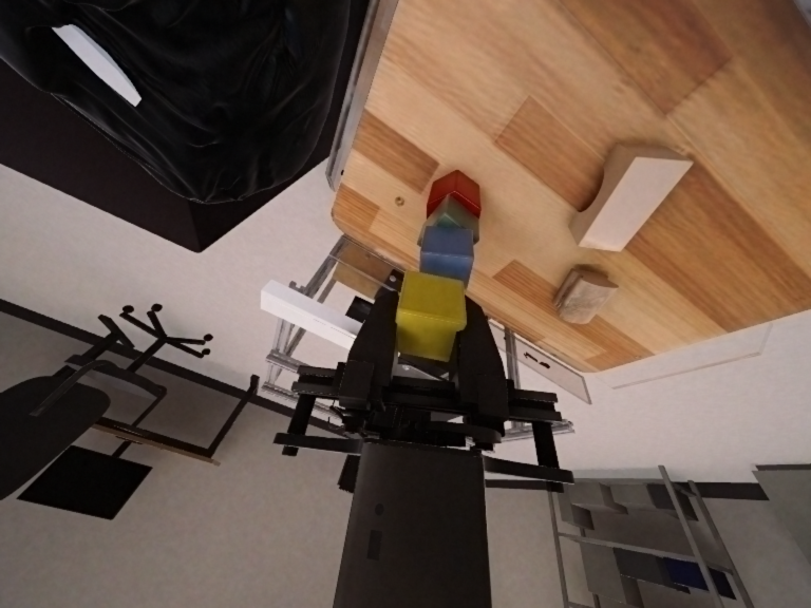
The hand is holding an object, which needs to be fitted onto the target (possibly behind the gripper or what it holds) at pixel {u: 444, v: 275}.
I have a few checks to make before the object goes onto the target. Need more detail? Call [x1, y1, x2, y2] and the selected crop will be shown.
[370, 210, 520, 360]
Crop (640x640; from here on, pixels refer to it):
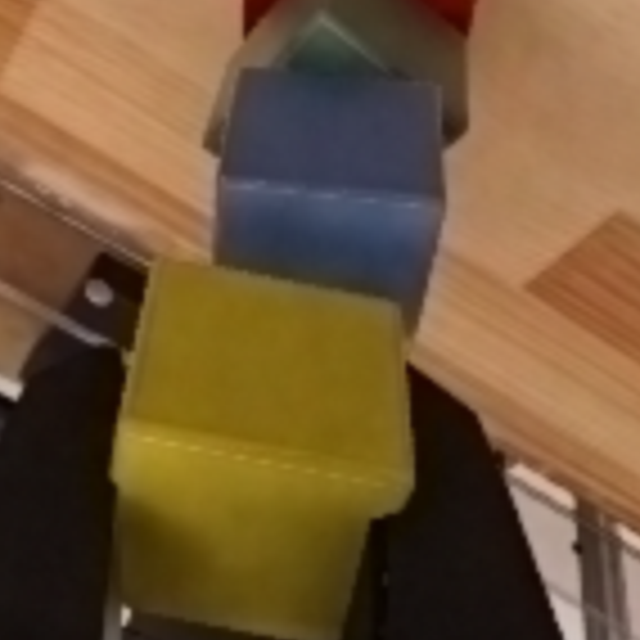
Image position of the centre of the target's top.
(317, 280)
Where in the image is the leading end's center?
(253, 367)
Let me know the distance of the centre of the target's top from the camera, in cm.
14.1 cm
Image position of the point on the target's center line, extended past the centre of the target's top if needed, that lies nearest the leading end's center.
(302, 374)
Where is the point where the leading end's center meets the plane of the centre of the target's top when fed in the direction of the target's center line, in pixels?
(273, 275)
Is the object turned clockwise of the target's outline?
Yes.
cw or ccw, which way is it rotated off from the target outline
cw
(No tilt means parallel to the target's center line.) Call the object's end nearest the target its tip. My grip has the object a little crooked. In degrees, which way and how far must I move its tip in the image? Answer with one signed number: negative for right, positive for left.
-4°
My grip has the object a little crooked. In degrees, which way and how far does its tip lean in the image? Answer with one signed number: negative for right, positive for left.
4°
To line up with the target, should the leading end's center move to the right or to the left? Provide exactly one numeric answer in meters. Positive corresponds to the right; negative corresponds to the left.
0.0060
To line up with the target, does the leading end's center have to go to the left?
No
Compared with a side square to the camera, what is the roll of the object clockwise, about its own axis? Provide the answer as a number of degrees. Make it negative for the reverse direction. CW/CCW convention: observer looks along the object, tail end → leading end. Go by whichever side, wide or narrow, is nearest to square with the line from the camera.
7
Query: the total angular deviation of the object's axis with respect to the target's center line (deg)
6
